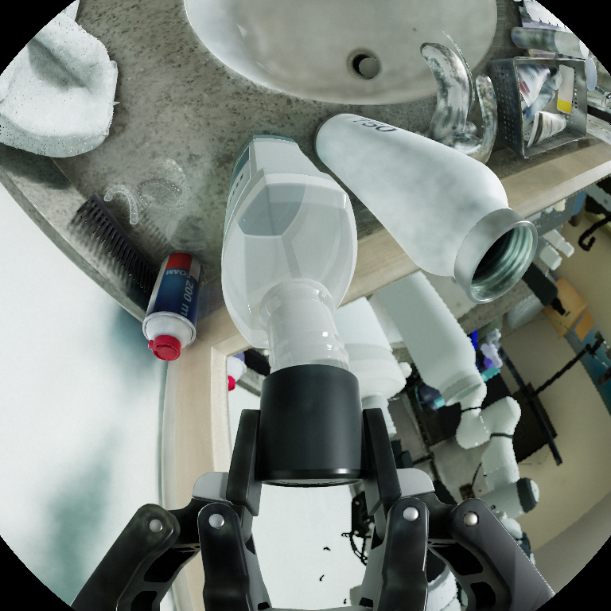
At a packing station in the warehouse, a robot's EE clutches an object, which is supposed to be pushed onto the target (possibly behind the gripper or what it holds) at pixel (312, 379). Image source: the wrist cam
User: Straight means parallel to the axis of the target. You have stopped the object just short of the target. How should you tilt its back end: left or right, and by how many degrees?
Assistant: Right, 11°

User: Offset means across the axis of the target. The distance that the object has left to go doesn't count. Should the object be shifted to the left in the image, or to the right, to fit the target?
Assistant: It should be shifted to the right.

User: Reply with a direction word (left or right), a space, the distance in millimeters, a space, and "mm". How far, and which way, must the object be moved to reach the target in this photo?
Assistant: right 2 mm

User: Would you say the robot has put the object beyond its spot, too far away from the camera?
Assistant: No

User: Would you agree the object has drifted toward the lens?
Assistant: Yes

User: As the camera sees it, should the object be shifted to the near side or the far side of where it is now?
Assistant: the far side
